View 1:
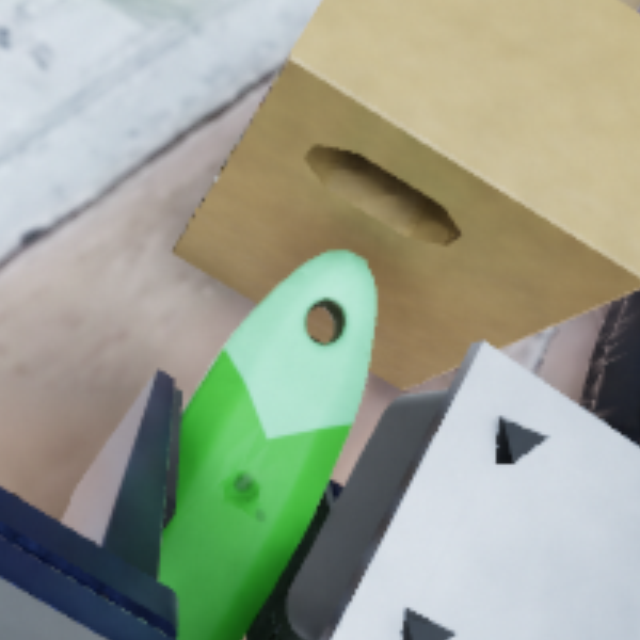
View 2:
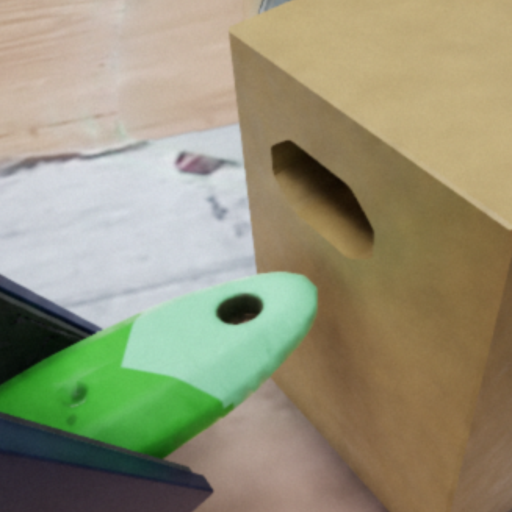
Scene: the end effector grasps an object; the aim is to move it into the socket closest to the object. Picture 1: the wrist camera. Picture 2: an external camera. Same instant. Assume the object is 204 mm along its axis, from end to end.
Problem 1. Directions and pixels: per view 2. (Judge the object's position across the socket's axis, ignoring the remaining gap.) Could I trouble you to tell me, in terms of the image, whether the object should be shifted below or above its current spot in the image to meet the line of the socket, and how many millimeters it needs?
Above, 13.4 mm

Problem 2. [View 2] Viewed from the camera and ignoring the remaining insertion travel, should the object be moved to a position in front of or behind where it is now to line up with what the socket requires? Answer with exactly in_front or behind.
in_front
